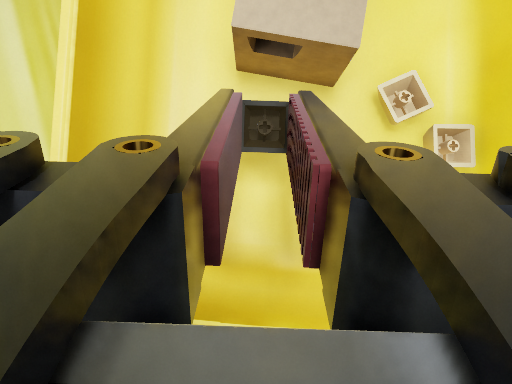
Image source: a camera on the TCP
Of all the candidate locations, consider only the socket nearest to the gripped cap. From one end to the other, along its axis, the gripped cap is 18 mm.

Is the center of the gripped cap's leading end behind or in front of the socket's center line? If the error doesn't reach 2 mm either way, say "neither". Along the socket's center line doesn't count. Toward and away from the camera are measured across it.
neither

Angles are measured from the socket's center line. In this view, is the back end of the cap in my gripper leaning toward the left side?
No

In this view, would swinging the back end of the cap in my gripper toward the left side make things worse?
No

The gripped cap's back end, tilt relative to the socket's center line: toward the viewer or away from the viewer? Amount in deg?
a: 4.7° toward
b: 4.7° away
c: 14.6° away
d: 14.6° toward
b

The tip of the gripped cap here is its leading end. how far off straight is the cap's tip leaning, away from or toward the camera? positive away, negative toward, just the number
-4.7°
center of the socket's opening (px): [274, 48]
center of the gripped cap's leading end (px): [265, 102]
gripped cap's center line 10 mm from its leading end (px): [264, 130]
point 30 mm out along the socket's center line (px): [260, 128]
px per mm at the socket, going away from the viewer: 1.2
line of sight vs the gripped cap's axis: 77.9°
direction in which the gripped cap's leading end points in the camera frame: [0.03, -1.00, -0.03]
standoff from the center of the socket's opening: 20.6 mm
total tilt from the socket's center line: 9.3°
